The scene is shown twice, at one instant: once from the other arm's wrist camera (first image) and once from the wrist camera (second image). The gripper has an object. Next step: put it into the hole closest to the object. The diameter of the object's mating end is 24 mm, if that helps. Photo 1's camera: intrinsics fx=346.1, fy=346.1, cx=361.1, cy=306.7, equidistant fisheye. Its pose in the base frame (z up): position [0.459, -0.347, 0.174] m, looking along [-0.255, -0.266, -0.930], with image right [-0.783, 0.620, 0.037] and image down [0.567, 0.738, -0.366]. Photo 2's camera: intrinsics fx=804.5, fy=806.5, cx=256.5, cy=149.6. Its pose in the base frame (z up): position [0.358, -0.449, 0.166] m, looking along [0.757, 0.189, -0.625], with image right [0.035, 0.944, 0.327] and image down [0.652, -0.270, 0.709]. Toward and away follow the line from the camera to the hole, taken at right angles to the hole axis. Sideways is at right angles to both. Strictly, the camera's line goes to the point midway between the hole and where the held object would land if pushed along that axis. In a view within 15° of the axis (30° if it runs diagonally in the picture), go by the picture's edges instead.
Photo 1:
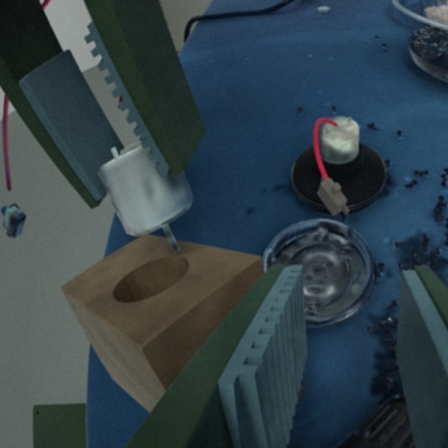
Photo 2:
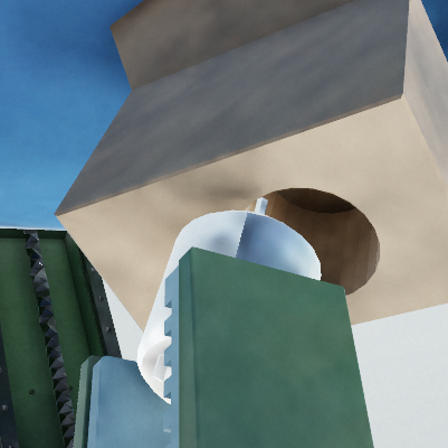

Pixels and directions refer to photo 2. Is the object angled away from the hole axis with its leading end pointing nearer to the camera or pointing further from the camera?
Nearer
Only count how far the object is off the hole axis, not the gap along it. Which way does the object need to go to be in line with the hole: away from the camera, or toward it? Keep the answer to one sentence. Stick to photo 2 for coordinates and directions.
It needs to go away from the camera.
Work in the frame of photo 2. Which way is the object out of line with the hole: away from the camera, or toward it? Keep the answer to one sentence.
It is out of line toward the camera.
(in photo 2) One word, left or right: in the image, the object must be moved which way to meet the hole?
right
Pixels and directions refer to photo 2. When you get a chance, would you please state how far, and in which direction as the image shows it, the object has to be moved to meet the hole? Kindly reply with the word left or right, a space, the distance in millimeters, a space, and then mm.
right 9 mm
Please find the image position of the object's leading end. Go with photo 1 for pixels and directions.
(177, 250)
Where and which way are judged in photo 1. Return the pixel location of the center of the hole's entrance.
(150, 277)
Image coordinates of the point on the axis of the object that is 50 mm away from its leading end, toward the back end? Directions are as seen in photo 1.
(116, 108)
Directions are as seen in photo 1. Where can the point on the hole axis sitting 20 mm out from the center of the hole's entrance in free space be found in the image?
(129, 217)
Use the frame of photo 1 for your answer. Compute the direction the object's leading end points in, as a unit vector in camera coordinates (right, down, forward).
[0.17, 0.75, 0.64]
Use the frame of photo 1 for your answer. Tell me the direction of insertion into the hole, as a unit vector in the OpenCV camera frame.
[0.05, 0.81, 0.59]
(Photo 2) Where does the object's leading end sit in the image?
(262, 201)
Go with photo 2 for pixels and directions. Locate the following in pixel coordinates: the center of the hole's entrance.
(306, 247)
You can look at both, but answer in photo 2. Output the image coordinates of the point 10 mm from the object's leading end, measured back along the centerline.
(251, 244)
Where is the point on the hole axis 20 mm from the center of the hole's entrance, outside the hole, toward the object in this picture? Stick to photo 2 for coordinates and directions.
(290, 327)
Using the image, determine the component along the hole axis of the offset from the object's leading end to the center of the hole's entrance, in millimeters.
2 mm
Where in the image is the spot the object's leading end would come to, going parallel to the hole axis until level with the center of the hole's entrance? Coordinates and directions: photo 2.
(264, 194)
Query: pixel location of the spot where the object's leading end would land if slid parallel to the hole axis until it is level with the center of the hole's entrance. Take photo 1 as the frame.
(179, 256)
